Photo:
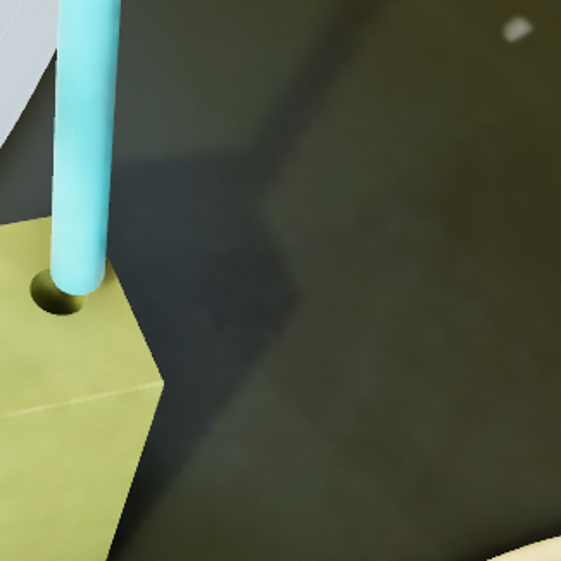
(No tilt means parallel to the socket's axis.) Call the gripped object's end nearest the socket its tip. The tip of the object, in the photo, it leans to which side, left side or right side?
right
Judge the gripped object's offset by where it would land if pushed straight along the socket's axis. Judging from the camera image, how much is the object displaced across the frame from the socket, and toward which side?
2 mm toward the right
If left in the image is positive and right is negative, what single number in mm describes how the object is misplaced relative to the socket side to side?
-2 mm
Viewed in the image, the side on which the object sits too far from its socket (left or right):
Right
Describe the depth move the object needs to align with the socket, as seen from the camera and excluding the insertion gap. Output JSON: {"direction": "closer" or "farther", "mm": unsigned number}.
{"direction": "closer", "mm": 2}
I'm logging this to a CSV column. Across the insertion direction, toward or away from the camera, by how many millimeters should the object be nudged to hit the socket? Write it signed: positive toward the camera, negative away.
2
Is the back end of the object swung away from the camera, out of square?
No
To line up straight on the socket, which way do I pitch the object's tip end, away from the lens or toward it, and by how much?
Toward the lens, 6°
